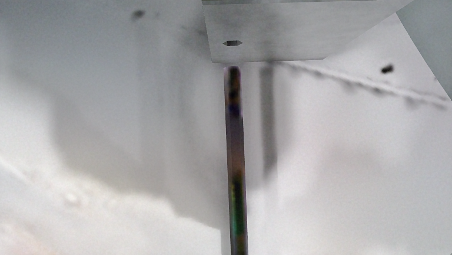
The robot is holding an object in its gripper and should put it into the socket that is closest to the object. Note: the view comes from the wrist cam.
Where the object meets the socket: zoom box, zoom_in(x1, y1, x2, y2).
zoom_in(140, 0, 310, 170)
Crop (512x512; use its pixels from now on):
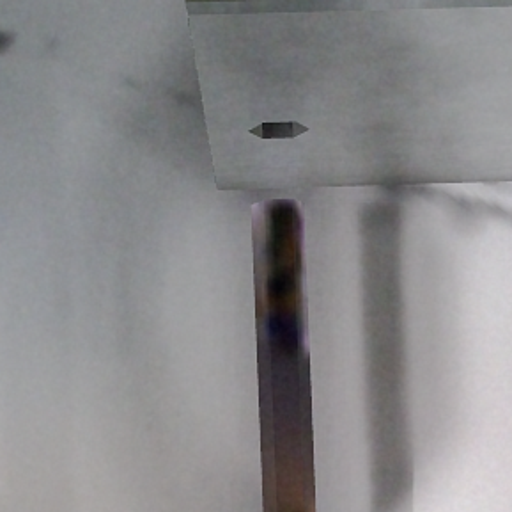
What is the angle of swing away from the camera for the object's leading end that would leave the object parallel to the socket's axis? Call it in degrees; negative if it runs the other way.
0
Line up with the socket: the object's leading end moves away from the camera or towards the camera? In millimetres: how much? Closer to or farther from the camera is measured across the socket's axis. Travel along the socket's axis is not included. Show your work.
Leading end at (277, 203), socket at (278, 130)
Gap along the axis ≈ 6.5 mm
Pushed straight in, it lands at (275, 139)
Its miss has a component of 9.1 px away from the camera
Scale that way ≈ 2.82 px/mm
Offset = 9.1 / 2.82 = 3.2 mm
Answer: towards, 3.2 mm
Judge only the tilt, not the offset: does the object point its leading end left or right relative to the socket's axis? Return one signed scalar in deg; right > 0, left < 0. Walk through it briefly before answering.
Leading end at (277, 203)
20 mm back along its center line: (284, 400)
If it were straight, that would be at (283, 400)
The difference has a component of 1.2 px right
At about 9.81 px/mm, that's 1.2 / 9.81 = 0.1 mm
Its back end leans asin(0.1 / 20) = 0° that way
Answer: 0
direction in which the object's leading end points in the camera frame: [-0.04, -1.00, 0.00]
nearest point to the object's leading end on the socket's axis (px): (281, 196)
